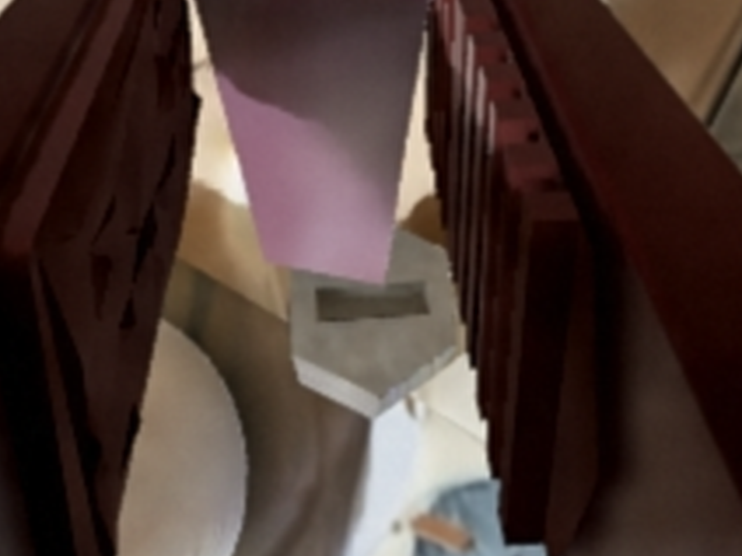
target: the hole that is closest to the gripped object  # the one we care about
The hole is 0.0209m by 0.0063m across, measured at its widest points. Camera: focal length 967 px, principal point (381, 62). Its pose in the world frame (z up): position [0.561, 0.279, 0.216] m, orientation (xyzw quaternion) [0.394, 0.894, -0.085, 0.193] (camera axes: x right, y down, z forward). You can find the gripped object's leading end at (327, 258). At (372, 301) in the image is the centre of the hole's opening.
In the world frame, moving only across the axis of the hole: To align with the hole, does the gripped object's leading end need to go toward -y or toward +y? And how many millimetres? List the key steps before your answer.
Move to the right ≈ 7.9 mm, along [-0.60, 0.67, -0.44]
Move toward the bottom of the picture ≈ 1.2 mm, along [0.54, 0.74, 0.40]
y: 7.9 × 0.67 + 1.2 × 0.74 = 6.2 mm
Final answer: +y, 6.2 mm
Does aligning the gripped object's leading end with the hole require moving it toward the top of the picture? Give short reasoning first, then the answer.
Leading end at (327, 258), hole at (372, 301)
Gap along the axis ≈ 26.4 mm
Pushed straight in, it lands at (329, 294)
Its miss has a component of 6.4 px toward the top of the picture
Scale that way ≈ 5.38 px/mm
Offset = 6.4 / 5.38 = 1.2 mm
Final answer: No
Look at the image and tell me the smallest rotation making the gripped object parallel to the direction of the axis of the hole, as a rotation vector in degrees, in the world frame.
[0, 0, 0]
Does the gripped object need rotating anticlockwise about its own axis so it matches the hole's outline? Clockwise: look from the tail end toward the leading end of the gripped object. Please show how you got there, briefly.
Across its leading end, its midline runs from (268, 247) to (386, 269)
Matched to the hole, that would run from (266, 262) to (387, 254)
So it's rolled about 15° clockwise
Final answer: Yes
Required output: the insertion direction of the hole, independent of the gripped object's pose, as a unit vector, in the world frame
[0.59, 0.00, -0.81]
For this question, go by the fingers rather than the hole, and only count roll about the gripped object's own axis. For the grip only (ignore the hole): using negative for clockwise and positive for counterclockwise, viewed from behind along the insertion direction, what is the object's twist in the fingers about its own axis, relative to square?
-13°
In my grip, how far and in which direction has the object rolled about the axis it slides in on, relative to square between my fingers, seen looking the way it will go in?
13° clockwise
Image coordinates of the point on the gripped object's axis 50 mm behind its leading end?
(321, 144)
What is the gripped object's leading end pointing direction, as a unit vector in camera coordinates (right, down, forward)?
[-0.04, 0.45, 0.89]
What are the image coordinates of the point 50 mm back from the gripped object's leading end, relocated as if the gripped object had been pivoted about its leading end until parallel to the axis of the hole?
(319, 147)
